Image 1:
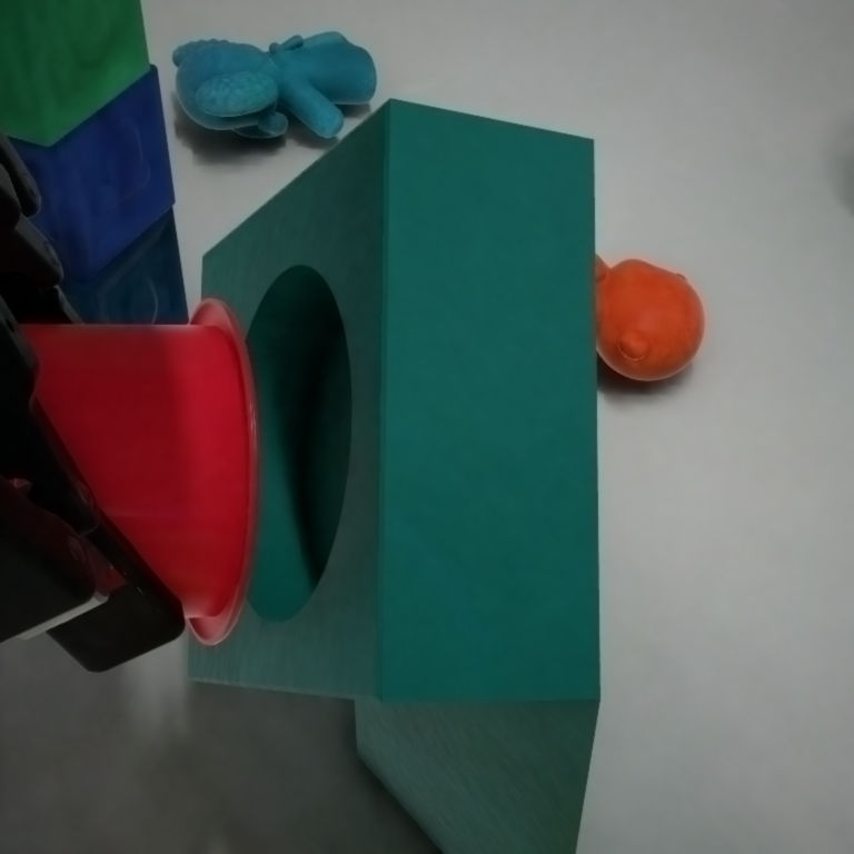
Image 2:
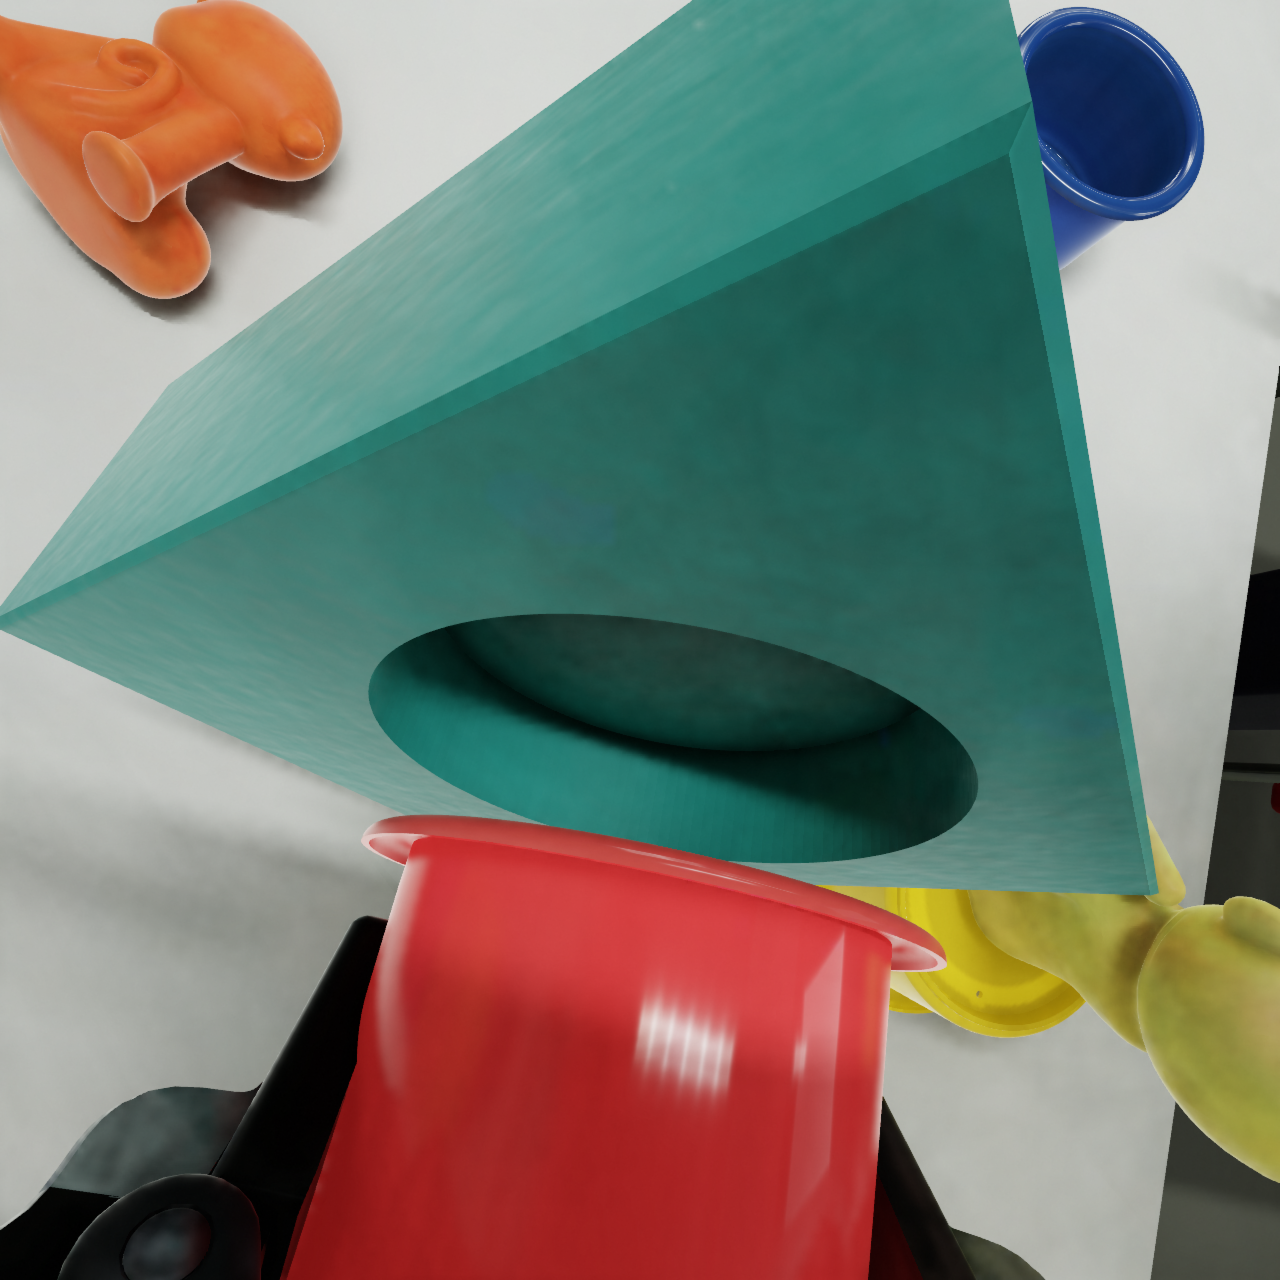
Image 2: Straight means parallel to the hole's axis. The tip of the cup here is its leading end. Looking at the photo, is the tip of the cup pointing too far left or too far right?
It's pointing too far right.
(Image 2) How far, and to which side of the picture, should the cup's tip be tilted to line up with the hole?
1.5° to the left
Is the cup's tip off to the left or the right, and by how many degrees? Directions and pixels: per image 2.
The right, 1.5°
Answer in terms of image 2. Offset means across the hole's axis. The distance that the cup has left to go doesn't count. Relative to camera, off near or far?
Far
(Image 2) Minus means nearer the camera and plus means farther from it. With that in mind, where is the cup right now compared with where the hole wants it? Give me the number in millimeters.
+7.0 mm
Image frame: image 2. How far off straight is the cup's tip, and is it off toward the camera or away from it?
4.9°, toward the camera
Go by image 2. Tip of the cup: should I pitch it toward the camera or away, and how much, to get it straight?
Away, 4.9°
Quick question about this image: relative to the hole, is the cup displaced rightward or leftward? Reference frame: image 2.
It's displaced rightward.
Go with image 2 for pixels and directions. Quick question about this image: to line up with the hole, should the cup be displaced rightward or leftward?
It should be displaced leftward.
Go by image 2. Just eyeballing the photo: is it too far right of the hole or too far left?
It's too far right.
